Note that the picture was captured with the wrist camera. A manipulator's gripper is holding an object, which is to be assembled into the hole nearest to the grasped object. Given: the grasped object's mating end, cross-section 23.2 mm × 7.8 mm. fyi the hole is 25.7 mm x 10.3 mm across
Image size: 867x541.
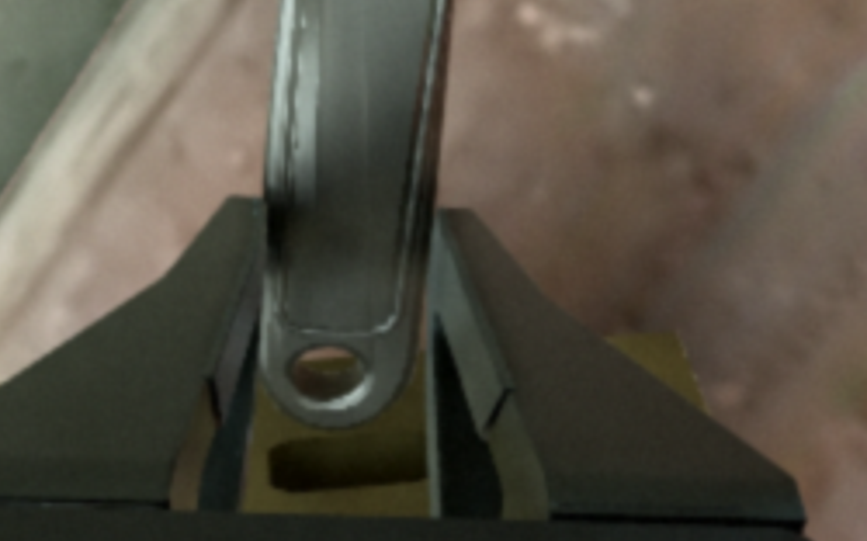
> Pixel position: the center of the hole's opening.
(354, 460)
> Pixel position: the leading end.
(329, 419)
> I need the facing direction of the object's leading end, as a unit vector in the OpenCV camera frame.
[-0.12, 0.84, 0.53]
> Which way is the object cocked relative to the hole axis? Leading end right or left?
Left
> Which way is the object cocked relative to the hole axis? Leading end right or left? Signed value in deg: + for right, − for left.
-4
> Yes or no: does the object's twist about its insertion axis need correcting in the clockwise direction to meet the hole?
No
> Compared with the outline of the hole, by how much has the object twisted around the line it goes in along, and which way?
Clockwise, 5°.
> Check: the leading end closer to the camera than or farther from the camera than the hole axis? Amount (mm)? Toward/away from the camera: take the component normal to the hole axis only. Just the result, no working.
Farther, 1.3 mm
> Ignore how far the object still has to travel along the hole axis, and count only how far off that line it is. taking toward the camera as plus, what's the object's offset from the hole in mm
-1.3 mm
